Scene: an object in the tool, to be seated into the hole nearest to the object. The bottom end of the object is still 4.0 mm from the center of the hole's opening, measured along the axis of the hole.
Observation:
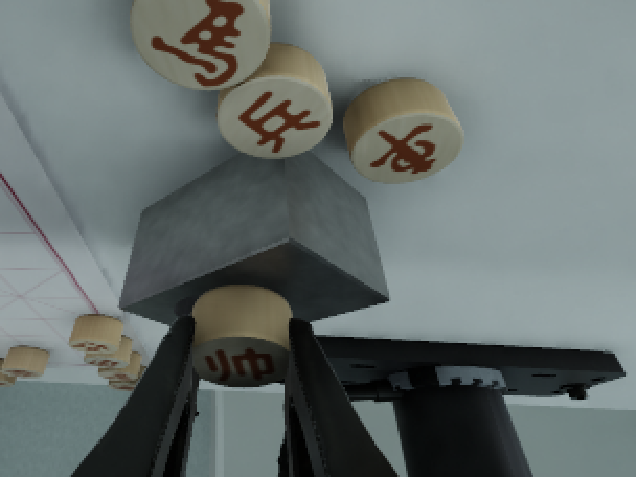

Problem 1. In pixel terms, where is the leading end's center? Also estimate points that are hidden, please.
(242, 311)

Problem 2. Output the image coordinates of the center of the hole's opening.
(225, 313)

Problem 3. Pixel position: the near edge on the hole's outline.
(225, 292)

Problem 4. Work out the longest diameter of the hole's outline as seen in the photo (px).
103

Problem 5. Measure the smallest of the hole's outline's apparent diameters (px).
37

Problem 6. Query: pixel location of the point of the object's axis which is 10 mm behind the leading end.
(241, 353)

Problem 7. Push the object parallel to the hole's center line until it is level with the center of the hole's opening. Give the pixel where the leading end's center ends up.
(242, 294)

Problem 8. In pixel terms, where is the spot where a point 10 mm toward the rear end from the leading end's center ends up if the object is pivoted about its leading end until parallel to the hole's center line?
(240, 356)

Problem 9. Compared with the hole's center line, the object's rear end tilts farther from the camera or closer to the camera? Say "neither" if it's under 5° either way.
Closer

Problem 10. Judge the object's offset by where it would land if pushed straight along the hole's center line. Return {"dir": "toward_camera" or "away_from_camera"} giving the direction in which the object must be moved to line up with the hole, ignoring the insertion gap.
{"dir": "away_from_camera"}
